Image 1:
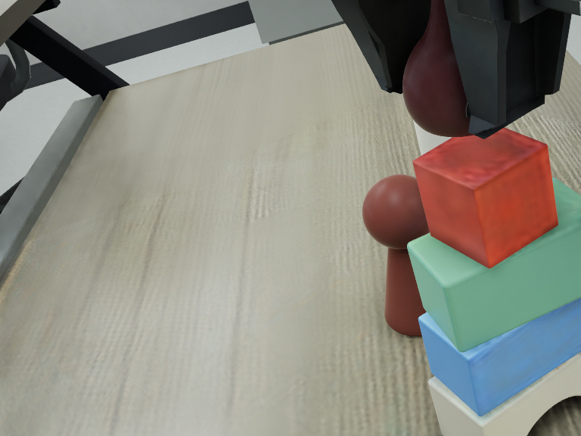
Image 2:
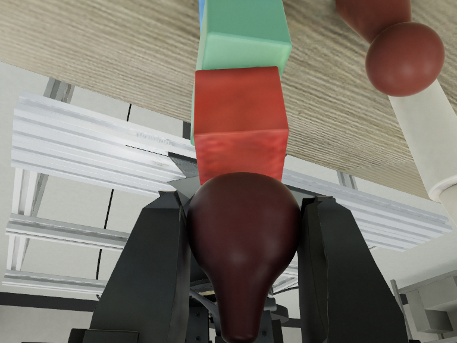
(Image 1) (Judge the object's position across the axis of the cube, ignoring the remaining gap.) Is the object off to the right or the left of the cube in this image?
The left
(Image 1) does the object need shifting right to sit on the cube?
yes
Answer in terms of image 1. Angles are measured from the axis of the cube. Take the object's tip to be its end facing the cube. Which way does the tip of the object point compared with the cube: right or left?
Left
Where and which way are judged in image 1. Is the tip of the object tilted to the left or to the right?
The tip is tilted to the left.
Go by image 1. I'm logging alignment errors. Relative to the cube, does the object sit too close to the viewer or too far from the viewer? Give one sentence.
It sits too close to the viewer.
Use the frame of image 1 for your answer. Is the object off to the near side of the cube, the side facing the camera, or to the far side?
near
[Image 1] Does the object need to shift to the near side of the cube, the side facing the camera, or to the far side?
far
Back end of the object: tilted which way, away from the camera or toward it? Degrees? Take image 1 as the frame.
Toward the camera, 3.8°
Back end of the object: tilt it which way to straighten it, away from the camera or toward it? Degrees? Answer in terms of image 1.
Away from the camera, 3.8°
